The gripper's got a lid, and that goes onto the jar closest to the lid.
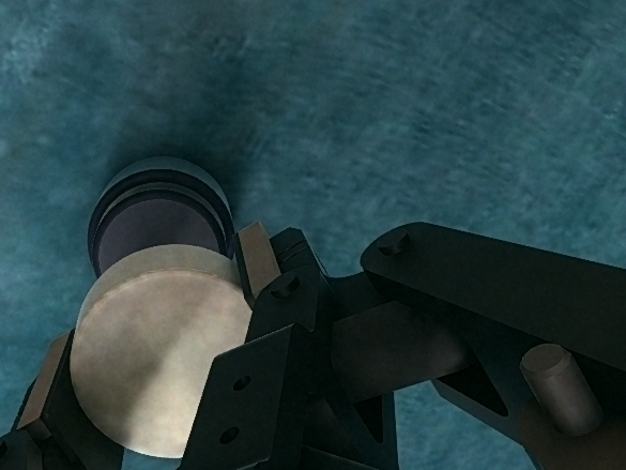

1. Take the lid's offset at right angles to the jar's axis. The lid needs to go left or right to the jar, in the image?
Left

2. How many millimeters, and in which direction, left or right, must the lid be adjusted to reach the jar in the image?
5 mm, left

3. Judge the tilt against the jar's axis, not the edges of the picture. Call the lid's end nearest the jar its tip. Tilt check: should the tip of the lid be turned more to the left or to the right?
right

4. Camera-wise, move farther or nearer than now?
Nearer

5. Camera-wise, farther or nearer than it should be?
Farther

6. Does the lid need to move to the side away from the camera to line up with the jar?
No

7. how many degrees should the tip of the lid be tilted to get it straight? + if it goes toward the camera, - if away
-5°

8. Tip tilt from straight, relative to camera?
5° toward the camera.
